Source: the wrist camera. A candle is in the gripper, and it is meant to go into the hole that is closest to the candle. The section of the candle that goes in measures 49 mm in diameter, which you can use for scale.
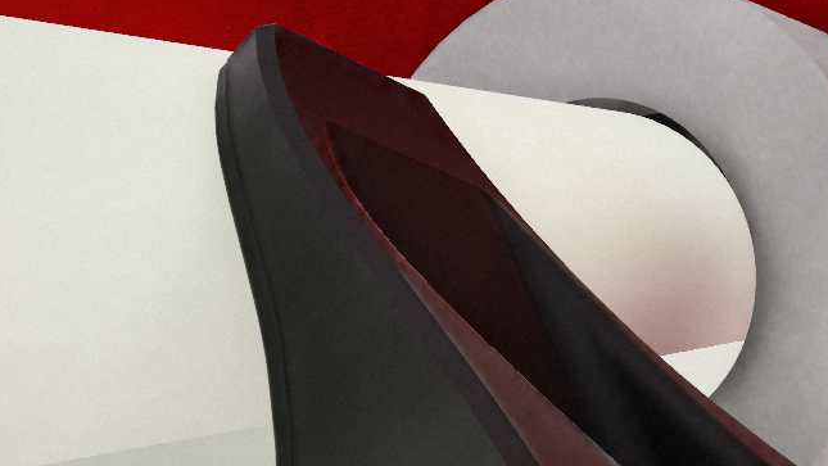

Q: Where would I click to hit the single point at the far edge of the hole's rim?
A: (453, 263)

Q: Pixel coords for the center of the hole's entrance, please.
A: (593, 260)

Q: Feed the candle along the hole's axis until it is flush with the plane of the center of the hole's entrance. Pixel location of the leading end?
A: (608, 273)

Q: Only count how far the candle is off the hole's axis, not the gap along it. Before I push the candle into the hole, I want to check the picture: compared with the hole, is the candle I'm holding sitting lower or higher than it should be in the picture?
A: lower

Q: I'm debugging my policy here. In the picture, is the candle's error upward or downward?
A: Downward

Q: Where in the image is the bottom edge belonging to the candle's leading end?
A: (610, 438)

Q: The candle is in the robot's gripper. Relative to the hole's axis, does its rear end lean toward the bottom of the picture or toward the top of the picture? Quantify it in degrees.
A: 1° down

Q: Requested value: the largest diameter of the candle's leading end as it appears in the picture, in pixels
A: 323

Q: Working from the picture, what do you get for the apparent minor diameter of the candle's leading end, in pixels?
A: 288

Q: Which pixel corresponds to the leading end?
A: (607, 273)

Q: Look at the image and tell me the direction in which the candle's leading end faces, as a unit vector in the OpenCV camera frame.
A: [0.44, 0.08, 0.89]

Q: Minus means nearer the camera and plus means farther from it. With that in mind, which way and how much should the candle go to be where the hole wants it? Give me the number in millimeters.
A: +2.4 mm

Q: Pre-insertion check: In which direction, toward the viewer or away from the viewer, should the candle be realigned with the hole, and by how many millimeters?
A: Away from the viewer, 2.4 mm

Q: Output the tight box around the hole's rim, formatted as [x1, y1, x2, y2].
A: [455, 98, 746, 426]

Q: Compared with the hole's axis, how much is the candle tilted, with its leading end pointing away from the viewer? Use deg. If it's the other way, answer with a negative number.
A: 0
